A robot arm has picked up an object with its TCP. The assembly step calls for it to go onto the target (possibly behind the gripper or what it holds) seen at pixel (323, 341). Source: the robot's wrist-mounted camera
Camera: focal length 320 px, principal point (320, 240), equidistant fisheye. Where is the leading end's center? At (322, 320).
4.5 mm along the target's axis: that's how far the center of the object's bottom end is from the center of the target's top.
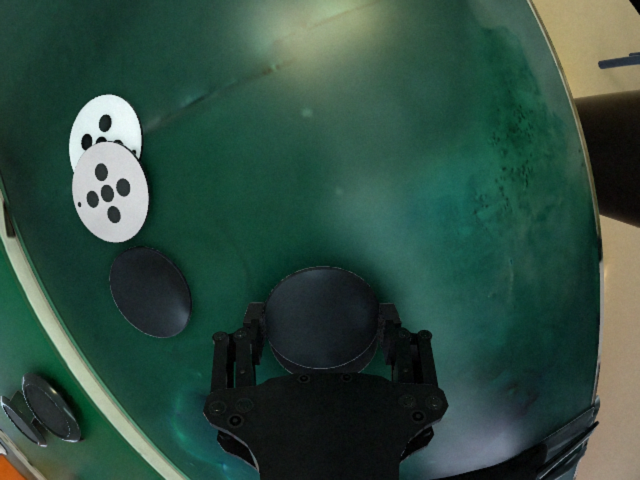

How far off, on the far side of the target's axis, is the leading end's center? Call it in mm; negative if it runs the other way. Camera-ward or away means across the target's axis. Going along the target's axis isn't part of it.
-17

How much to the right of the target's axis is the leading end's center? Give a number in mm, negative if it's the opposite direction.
-2

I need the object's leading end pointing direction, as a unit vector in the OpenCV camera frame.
[-0.04, -0.29, 0.96]

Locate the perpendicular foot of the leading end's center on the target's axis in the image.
(323, 346)

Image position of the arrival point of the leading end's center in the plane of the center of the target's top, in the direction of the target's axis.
(322, 316)
